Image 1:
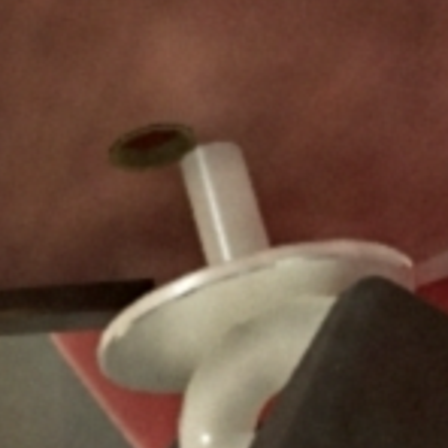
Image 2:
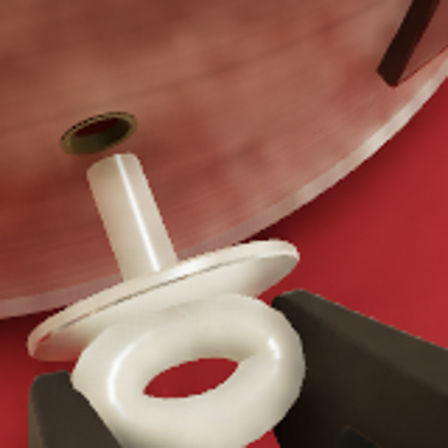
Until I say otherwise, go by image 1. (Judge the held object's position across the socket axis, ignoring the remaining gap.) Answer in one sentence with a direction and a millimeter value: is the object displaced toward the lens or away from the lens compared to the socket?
It is displaced 1 mm away from the lens.
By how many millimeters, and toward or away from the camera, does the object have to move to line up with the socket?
1 mm toward the camera.
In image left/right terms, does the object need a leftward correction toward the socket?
Yes
